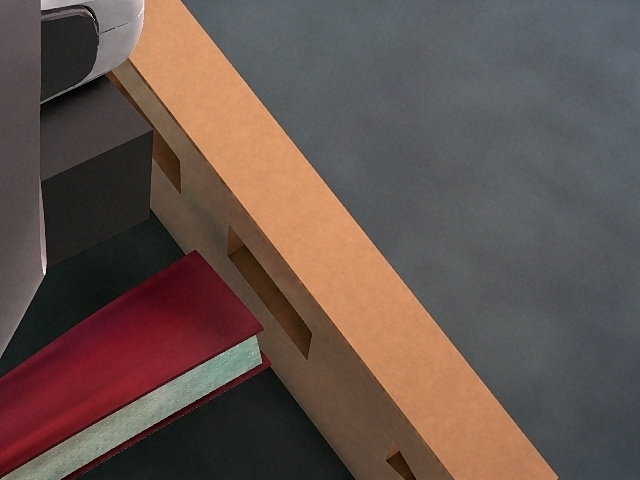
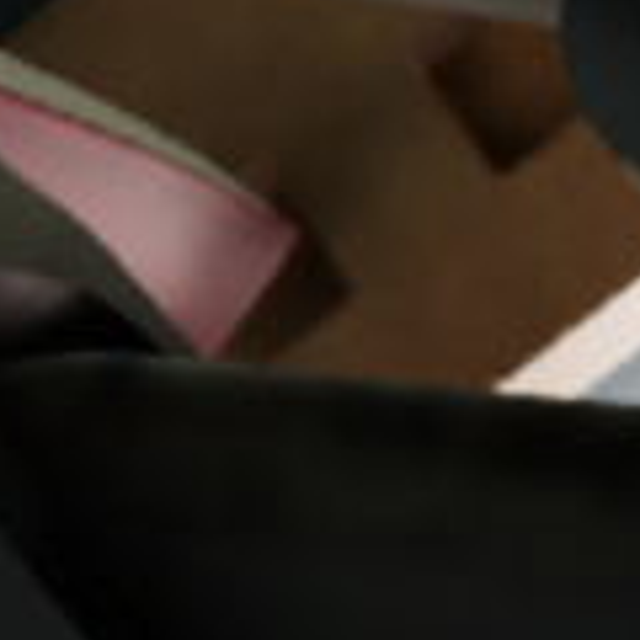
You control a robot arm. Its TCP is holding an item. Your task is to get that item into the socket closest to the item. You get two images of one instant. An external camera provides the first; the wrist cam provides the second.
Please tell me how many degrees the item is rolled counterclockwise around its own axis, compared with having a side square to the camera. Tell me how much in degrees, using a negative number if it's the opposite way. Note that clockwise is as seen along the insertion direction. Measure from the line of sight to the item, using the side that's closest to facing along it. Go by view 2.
-15
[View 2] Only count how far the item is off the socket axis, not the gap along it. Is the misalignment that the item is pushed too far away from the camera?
No
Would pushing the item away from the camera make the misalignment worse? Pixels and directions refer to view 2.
No
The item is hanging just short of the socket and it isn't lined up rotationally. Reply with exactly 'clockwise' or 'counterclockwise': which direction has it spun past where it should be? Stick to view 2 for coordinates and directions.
counterclockwise
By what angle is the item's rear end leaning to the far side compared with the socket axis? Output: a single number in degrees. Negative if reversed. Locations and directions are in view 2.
-2
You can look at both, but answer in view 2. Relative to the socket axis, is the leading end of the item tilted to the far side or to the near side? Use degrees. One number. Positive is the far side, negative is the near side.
2
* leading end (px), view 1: [234, 306]
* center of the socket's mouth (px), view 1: [268, 292]
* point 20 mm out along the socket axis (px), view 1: [207, 333]
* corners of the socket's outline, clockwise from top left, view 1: [228, 222], [312, 332], [307, 360], [227, 255]
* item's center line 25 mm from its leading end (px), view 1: [156, 356]
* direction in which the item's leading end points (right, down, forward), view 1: [0.80, -0.52, 0.29]
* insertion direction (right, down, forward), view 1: [0.80, -0.54, 0.27]
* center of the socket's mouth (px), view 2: [197, 310]
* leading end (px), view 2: [175, 298]
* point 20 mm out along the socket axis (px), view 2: [117, 274]
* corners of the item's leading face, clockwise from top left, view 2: [199, 153], [304, 234], [149, 447], [53, 357]
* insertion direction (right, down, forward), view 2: [0.57, 0.25, 0.78]
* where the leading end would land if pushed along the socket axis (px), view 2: [214, 315]
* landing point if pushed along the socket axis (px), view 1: [265, 285]
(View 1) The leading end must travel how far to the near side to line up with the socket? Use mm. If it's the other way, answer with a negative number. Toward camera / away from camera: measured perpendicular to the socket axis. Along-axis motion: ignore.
-1.7
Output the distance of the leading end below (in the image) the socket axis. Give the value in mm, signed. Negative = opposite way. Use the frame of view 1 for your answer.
-2.1
